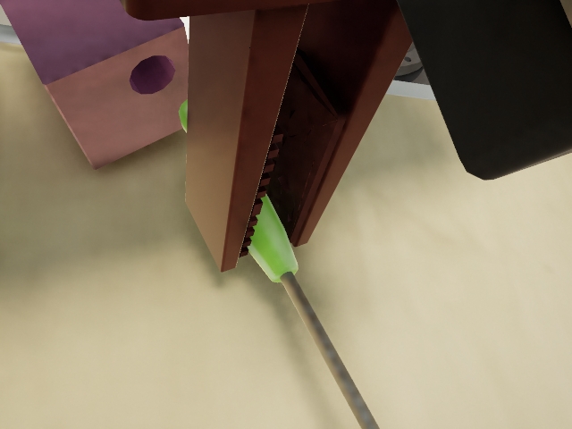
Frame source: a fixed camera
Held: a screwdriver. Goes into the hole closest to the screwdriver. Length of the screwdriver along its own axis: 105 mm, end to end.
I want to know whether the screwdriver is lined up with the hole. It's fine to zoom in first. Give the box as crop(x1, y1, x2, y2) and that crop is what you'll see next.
crop(100, 20, 260, 180)
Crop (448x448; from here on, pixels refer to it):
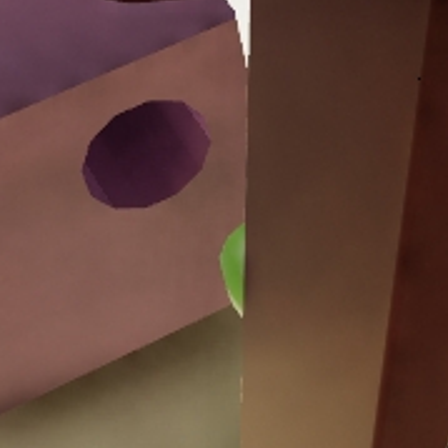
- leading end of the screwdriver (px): (261, 245)
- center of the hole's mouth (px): (147, 156)
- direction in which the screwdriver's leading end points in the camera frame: [-0.45, -0.77, 0.45]
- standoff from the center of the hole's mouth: 7.4 mm
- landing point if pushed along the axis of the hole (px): (227, 195)

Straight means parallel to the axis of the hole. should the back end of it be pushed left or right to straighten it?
right

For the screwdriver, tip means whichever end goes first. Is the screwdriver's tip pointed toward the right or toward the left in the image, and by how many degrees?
Toward the right, 4°

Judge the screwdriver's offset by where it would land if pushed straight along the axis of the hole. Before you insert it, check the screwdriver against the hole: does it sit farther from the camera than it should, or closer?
Farther

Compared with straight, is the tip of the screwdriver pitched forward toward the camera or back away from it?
The tip is pitched back away from the camera.

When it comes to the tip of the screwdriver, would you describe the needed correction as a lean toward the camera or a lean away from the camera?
Toward
